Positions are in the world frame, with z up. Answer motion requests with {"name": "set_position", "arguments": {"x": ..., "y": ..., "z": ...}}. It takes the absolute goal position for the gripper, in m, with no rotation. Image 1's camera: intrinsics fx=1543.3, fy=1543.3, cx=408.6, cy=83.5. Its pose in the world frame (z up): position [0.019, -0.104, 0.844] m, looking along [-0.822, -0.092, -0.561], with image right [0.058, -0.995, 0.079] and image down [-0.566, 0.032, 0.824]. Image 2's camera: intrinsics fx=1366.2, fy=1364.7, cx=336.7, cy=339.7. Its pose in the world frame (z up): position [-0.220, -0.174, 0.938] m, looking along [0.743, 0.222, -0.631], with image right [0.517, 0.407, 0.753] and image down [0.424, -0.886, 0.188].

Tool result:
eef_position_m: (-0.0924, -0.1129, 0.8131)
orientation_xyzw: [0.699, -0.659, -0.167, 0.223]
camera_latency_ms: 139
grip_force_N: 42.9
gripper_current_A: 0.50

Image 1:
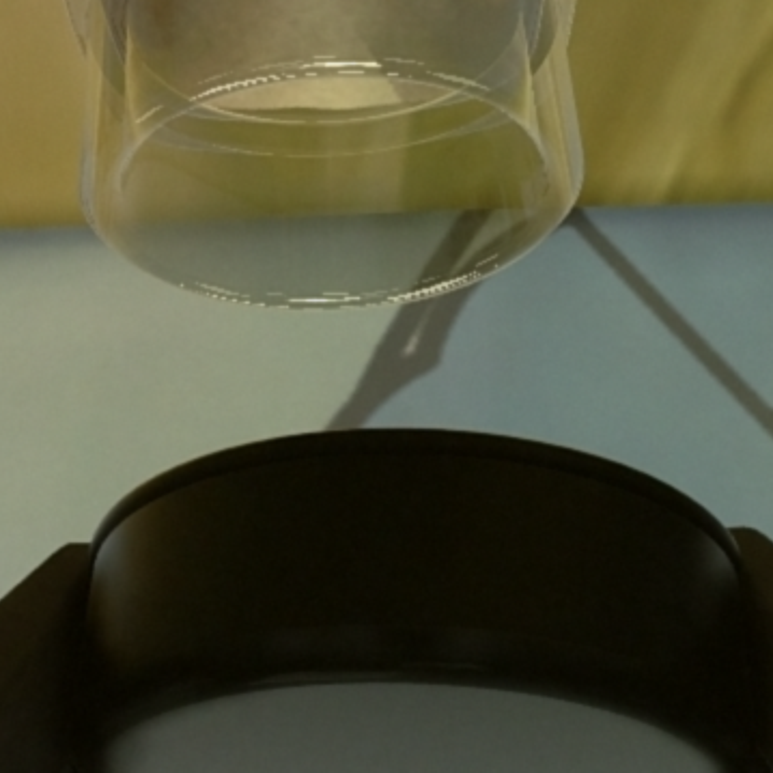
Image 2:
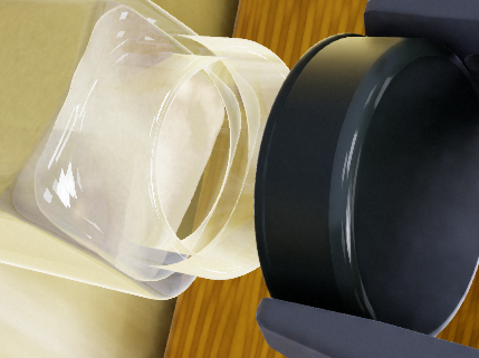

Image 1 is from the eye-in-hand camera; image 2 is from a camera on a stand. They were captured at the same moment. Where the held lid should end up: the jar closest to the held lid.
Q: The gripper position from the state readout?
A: (-0.0924, -0.1129, 0.8131)

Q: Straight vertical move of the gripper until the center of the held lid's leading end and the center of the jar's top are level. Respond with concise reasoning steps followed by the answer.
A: Now at (-0.0924, -0.1129, 0.8131)
Move by (0.0000, 0.0000, -0.0268)
x: -0.0924 + 0.0000 = -0.0924
y: -0.1129 + 0.0000 = -0.1129
z: 0.8131 - 0.0268 = 0.7863
=> {"name": "set_position", "arguments": {"x": -0.0924, "y": -0.1129, "z": 0.7863}}
